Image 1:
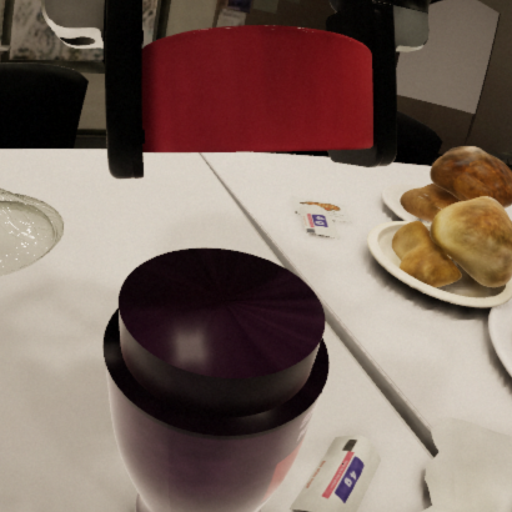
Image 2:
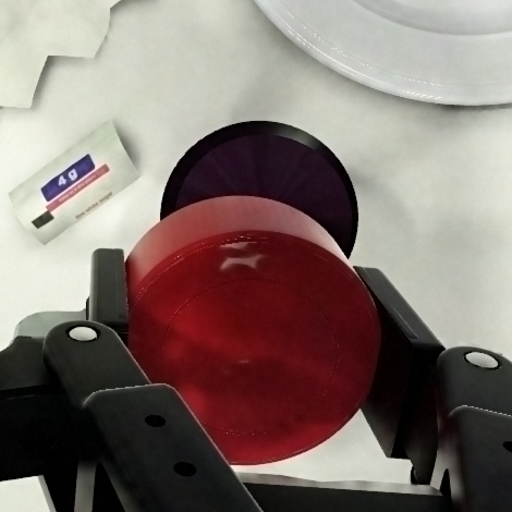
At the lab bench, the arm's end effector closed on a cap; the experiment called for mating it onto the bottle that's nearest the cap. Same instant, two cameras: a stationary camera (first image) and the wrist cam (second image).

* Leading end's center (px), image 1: (254, 146)
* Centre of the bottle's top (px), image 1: (223, 300)
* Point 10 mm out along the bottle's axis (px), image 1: (229, 258)
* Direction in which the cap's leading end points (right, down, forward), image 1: [0.01, 0.98, 0.21]
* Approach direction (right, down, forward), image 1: [-0.18, 0.90, 0.40]
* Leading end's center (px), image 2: (232, 307)
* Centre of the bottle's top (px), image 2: (261, 222)
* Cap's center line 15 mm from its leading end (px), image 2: (243, 343)
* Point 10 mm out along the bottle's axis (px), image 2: (265, 225)
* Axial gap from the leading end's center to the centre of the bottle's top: 27.6 mm
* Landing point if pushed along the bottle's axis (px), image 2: (226, 285)
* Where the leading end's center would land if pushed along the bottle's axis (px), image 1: (236, 257)
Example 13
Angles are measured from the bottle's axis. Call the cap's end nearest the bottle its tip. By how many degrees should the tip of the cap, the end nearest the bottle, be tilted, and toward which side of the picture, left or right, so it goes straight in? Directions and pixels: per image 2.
5° to the right
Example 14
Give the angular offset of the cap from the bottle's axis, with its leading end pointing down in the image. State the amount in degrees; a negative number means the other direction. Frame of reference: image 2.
-15
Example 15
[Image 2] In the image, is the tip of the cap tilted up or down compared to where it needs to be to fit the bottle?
up
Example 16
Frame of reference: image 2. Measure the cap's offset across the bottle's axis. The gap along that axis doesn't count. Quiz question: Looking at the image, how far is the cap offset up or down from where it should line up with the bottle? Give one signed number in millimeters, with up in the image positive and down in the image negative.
-15.6 mm
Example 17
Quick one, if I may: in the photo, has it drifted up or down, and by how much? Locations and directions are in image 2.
Down, 15.6 mm
